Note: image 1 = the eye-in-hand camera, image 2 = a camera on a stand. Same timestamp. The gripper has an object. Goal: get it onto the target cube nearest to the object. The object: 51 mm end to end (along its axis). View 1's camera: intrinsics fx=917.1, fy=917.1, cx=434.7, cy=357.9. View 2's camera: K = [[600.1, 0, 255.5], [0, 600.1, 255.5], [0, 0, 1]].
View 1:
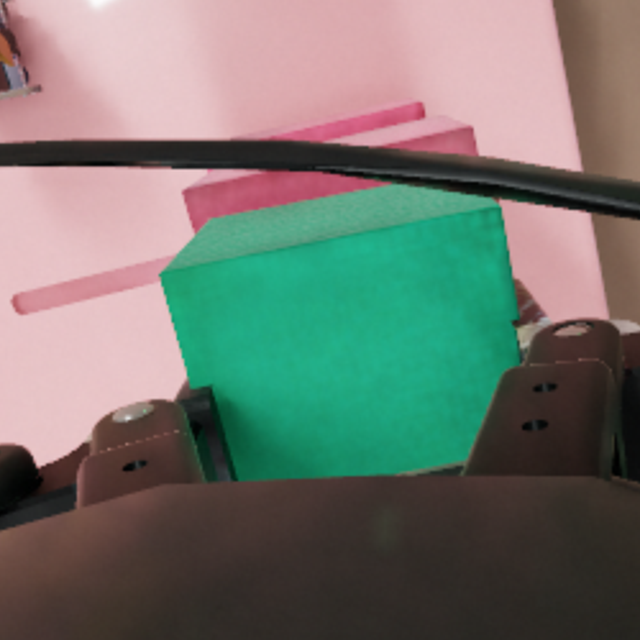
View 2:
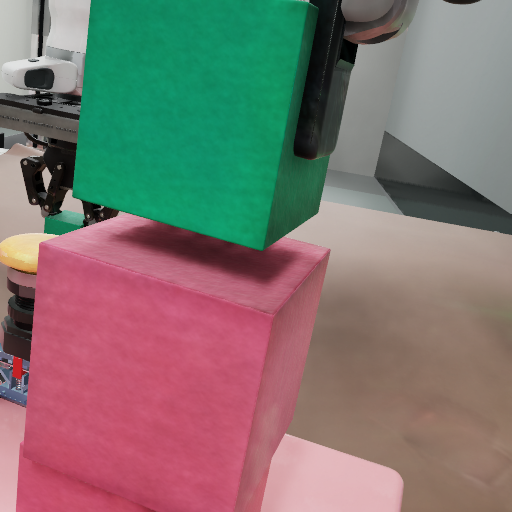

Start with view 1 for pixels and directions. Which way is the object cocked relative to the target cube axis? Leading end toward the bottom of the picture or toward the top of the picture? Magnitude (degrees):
0°

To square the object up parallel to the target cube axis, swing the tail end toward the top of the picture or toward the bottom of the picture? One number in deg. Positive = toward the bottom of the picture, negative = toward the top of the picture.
0

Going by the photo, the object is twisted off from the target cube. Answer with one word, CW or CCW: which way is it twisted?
CW

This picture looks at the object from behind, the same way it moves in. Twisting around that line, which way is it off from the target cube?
Clockwise.
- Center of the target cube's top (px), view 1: (362, 301)
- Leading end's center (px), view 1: (362, 314)
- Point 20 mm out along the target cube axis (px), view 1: (362, 326)
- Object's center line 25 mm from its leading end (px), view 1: (364, 350)
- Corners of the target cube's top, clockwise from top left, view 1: (179, 189), (474, 124), (527, 402), (259, 463)
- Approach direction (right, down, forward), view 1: [-0.08, -0.29, 0.95]
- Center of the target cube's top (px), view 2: (201, 244)
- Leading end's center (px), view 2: (206, 206)
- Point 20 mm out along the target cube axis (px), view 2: (212, 171)
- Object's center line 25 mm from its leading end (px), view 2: (221, 110)
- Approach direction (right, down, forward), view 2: [-0.17, 0.94, 0.30]
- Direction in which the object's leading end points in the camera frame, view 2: [-0.17, 0.93, 0.31]
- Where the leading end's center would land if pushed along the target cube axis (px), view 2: (201, 244)
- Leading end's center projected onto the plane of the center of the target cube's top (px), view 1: (362, 302)
